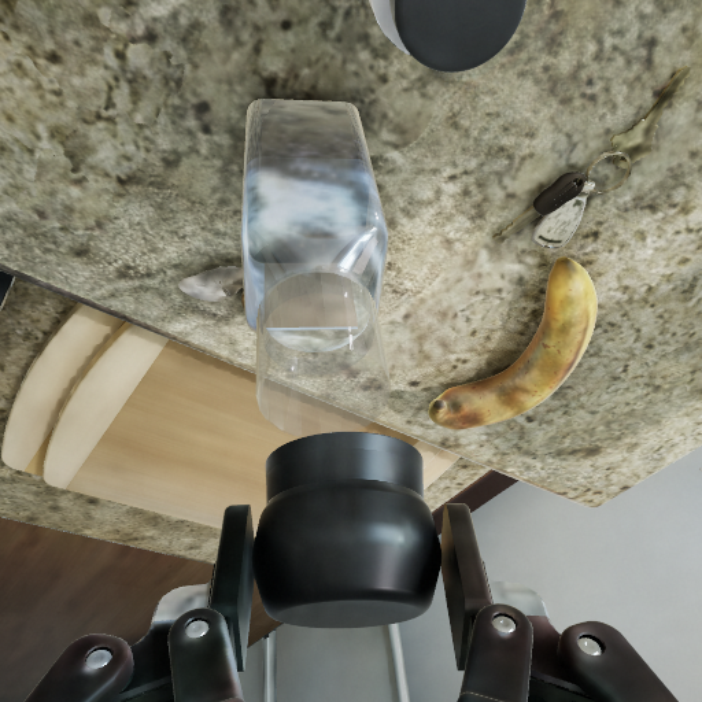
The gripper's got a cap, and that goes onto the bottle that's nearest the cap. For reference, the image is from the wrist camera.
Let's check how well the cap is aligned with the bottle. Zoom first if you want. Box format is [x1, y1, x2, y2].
[160, 312, 550, 702]
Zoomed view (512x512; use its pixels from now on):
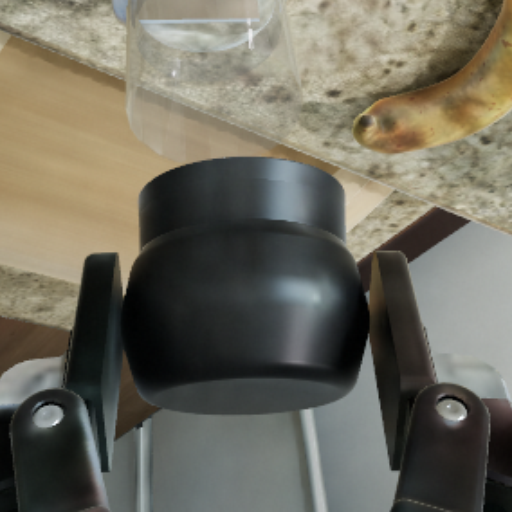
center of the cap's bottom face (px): [241, 201]
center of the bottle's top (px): [215, 113]
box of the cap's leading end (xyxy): [138, 155, 345, 237]
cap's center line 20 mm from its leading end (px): [244, 287]
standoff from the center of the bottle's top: 23 mm
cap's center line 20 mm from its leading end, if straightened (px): [250, 279]
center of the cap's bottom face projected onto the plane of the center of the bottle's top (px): [233, 123]
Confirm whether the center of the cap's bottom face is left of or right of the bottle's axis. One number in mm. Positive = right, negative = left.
4
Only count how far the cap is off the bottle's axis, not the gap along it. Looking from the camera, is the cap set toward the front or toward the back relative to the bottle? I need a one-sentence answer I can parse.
It is set toward the back.
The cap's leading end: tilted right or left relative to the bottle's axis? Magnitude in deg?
right, 4 degrees
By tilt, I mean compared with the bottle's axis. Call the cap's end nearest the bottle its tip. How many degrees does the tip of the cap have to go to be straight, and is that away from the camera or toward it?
12°, away from the camera
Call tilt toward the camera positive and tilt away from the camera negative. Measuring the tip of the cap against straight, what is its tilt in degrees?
+12°
